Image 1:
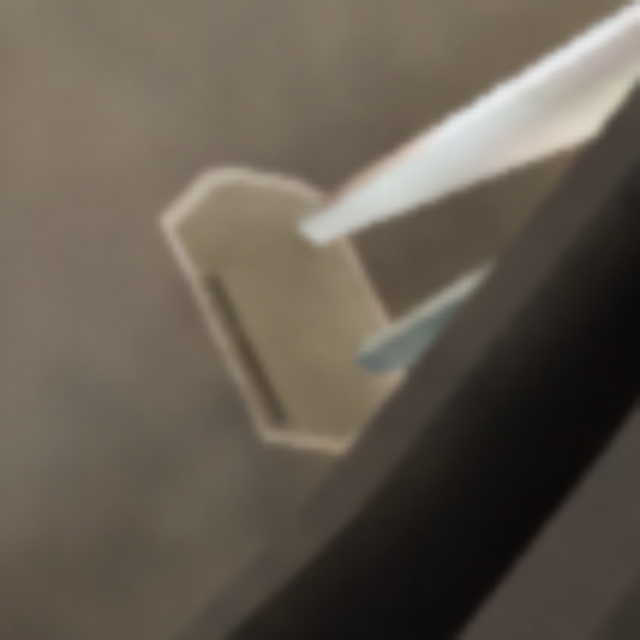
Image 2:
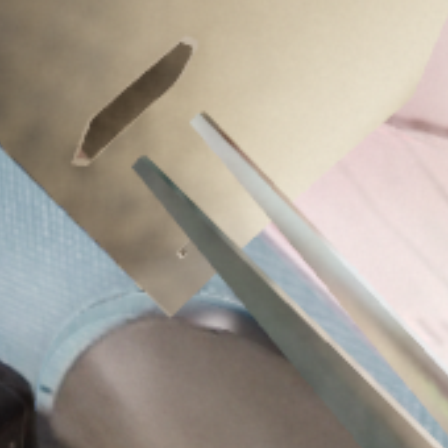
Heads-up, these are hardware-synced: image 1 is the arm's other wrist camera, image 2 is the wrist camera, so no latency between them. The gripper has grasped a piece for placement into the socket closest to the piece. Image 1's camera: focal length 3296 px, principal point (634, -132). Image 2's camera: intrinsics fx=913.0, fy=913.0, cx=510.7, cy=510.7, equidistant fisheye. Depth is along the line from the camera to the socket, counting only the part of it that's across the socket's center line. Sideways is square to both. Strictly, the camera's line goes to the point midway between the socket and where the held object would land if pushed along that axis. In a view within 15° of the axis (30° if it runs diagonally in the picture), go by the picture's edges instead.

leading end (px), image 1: (340, 292)
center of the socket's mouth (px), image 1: (295, 316)
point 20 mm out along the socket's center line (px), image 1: (452, 221)
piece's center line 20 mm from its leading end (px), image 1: (495, 215)
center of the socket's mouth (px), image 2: (133, 101)
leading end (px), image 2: (166, 137)
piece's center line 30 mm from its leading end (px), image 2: (365, 353)
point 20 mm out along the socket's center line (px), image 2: (265, 236)
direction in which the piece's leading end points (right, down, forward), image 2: [-0.67, -0.72, -0.18]
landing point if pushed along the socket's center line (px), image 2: (133, 103)
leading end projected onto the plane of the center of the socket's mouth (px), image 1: (302, 315)

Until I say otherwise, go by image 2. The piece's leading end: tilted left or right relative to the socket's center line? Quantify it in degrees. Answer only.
right, 2°

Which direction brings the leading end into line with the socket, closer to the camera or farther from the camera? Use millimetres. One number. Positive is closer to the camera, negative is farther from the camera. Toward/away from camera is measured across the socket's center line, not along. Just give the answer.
0

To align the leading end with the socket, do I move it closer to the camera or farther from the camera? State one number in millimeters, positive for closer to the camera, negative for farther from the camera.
0

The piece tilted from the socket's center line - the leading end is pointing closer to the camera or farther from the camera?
farther

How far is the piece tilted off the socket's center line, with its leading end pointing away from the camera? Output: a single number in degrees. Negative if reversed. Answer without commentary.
3

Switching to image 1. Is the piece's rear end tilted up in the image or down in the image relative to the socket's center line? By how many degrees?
down, 2°

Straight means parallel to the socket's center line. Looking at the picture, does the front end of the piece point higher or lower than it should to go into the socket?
higher
